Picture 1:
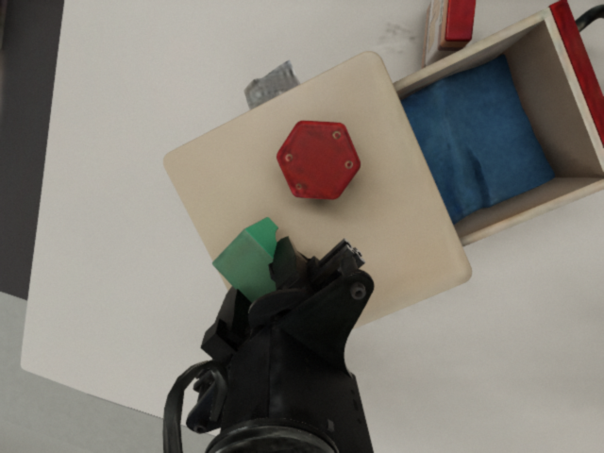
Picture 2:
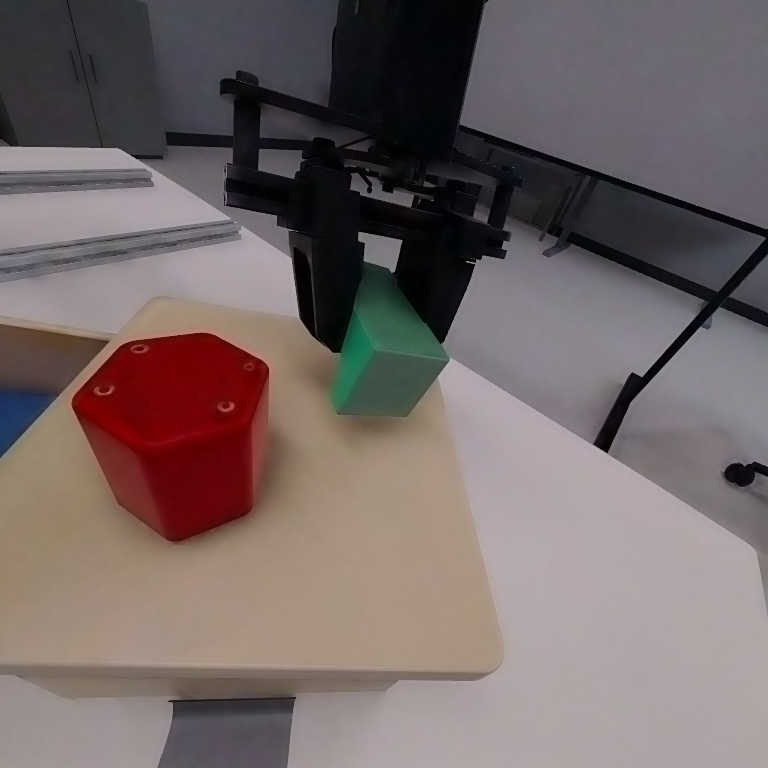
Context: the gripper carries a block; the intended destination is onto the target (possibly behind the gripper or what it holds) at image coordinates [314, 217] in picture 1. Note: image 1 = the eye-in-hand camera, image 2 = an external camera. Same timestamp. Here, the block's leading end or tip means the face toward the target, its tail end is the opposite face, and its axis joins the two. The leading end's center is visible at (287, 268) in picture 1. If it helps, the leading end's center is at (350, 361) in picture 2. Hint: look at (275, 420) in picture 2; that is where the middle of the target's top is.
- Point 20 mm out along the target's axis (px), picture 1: (312, 221)
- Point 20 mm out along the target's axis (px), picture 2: (277, 382)
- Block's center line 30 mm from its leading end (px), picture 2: (381, 298)
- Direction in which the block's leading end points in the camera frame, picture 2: [-0.42, 0.71, 0.57]
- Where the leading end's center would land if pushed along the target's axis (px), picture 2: (343, 395)
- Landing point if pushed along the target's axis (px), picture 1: (291, 261)
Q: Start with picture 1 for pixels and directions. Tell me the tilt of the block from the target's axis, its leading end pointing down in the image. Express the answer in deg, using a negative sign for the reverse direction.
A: -7
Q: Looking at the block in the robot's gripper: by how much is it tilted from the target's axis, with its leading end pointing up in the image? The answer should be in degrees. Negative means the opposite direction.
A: 7
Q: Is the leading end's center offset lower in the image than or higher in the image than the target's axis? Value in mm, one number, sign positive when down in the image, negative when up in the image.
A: 27.9
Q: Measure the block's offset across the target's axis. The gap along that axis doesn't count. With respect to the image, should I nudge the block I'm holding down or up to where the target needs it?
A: up
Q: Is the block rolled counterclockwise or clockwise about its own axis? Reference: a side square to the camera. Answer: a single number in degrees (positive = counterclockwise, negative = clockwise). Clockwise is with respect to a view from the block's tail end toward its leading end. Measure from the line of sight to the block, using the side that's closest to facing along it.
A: -4
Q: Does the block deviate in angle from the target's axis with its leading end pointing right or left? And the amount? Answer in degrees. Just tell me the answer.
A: Right, 11°
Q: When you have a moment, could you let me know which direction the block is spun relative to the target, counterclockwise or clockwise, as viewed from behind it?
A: Counterclockwise
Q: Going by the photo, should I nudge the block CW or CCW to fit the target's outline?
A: Nudge it 20° CW.
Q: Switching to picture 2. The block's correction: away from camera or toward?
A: Toward the camera.
